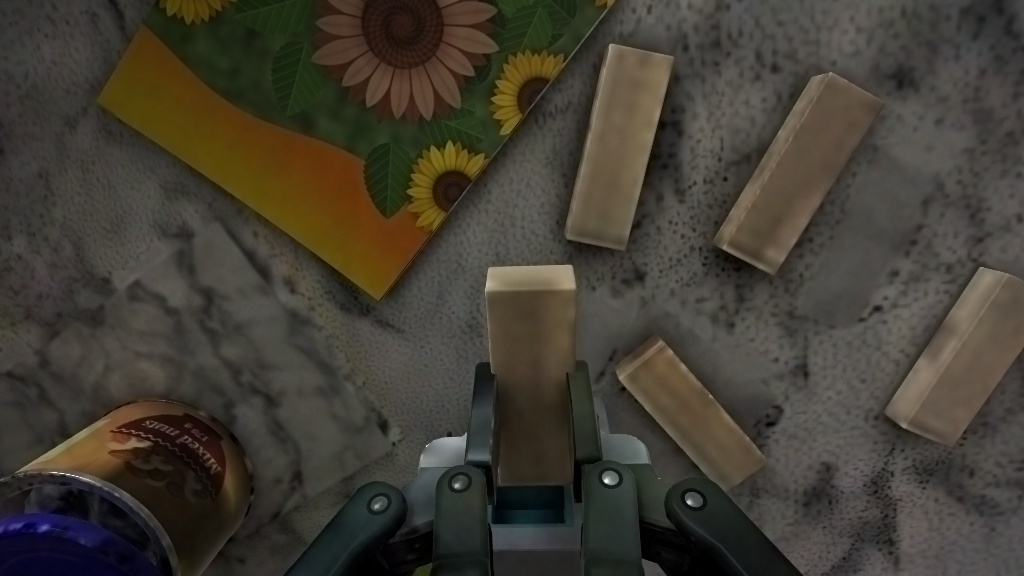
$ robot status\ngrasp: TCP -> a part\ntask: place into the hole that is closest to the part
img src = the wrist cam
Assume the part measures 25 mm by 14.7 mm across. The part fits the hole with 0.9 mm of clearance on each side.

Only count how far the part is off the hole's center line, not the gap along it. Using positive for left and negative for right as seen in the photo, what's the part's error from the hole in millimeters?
-3 mm
